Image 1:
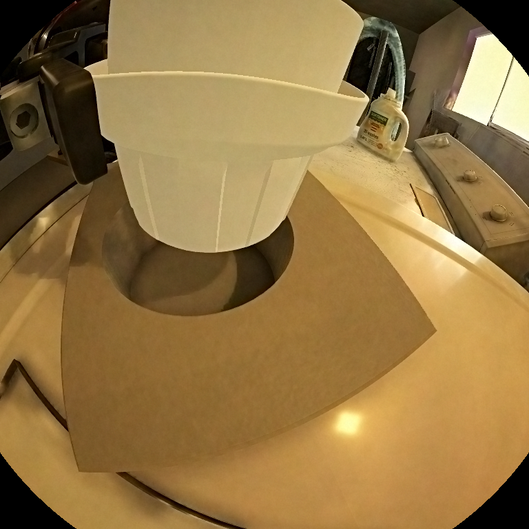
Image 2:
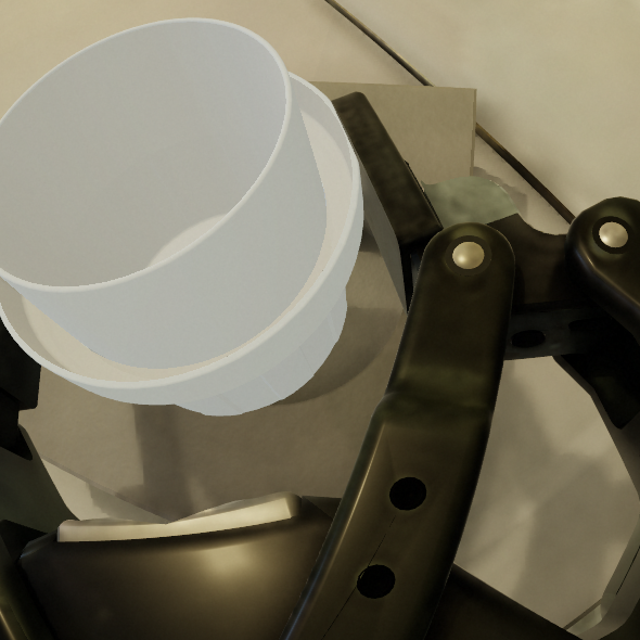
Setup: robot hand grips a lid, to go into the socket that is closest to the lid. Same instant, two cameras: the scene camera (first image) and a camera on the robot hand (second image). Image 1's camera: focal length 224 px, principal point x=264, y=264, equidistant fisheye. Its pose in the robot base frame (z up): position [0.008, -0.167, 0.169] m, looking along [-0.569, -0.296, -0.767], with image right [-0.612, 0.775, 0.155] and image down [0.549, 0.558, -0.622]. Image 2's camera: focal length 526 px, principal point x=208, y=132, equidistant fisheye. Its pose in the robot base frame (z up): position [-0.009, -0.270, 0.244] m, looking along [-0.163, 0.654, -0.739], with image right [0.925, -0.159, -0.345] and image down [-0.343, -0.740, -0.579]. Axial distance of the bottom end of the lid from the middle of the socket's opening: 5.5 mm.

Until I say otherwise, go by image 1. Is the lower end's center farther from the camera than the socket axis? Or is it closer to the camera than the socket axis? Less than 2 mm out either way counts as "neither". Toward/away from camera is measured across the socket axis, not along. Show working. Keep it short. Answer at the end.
Image 1: lower end at x=210, y=190, socket at x=196, y=224
Image 2: lower end at x=231, y=304, socket at x=277, y=276
Let g be the gap along the axis, d the offset away from image 1's camera, and s the offset to the right in image 1
s ≈ 5.5 mm
In image 1 it looks 12.1 mm out along the axis: 0.75 g + 0.66 d - 0.03 s = 12.1
In image 2 it looks 0.3 mm out along the axis: 0.42 g - 0.5 d + 0.76 s = 0.3
Solving: g = 5.5 mm, d = 12.4 mm
So: farther
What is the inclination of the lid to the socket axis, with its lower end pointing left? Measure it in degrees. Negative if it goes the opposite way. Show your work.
Lower end at x=210, y=190
50 mm back along its center line: x=228, y=47
If it were straight, that would be at x=219, y=46
The difference has a component of 7.8 px right
At about 3.84 px/mm, that's 7.8 / 3.84 = 2.0 mm
Its top leans asin(2.0 / 50) = 2° that way, so its lower end points left
So: 2
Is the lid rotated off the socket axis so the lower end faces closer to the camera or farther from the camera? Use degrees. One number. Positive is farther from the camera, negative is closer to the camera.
6
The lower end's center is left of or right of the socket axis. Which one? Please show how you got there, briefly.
Lower end at x=210, y=190, socket at x=196, y=224
Gap along the axis ≈ 5.5 mm
Pushed straight in, it lands at x=210, y=202
Its miss has a component of 15.2 px right
Scale that way ≈ 2.75 px/mm
Offset = 15.2 / 2.75 = 5.5 mm
So: right
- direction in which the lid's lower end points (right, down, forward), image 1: [-0.22, 0.53, 0.82]
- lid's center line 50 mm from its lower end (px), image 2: x=149, y=184
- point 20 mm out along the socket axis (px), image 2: x=256, y=245
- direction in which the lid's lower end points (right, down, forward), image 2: [0.32, 0.67, 0.67]
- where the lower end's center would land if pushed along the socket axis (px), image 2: x=237, y=311
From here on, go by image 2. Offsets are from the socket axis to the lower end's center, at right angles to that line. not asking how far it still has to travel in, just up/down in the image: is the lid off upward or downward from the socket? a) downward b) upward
a
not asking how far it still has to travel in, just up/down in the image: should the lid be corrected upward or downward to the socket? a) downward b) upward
b
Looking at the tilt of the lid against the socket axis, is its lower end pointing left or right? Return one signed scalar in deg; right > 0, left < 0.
-1
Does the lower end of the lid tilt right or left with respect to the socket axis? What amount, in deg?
left, 1 degree
